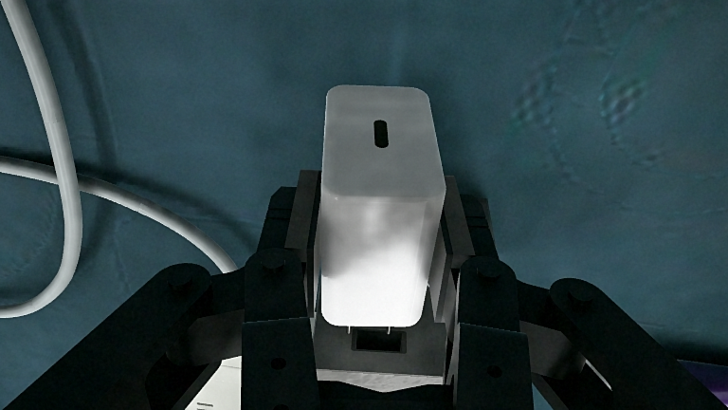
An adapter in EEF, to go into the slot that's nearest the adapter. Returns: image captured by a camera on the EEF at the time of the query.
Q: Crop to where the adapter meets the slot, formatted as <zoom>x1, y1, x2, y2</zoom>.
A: <zoom>280, 220, 440, 380</zoom>
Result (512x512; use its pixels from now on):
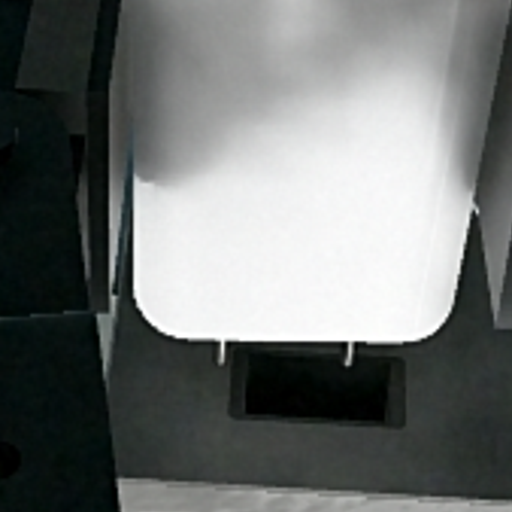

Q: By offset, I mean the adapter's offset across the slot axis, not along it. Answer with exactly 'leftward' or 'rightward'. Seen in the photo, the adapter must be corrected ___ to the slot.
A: rightward

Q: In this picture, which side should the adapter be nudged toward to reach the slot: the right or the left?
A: It should be nudged toward the right.

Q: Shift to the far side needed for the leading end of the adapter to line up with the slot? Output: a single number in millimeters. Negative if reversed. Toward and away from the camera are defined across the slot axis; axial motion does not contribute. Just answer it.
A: -4

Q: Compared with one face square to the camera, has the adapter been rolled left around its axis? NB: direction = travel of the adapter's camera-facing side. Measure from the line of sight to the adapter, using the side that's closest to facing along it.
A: no

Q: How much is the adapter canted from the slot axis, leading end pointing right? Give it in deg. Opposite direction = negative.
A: -1

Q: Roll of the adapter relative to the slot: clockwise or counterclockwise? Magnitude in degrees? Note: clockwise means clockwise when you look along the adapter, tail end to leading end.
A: counterclockwise, 4 degrees
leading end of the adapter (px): (282, 341)
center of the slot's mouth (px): (317, 387)
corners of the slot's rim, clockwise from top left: (245, 353), (392, 361), (392, 422), (241, 413)
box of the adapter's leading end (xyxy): [212, 314, 354, 369]
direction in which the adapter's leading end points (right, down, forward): [-0.05, 0.74, 0.67]
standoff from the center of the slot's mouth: 2 mm
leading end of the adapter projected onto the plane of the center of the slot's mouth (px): (282, 350)
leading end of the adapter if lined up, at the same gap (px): (318, 378)
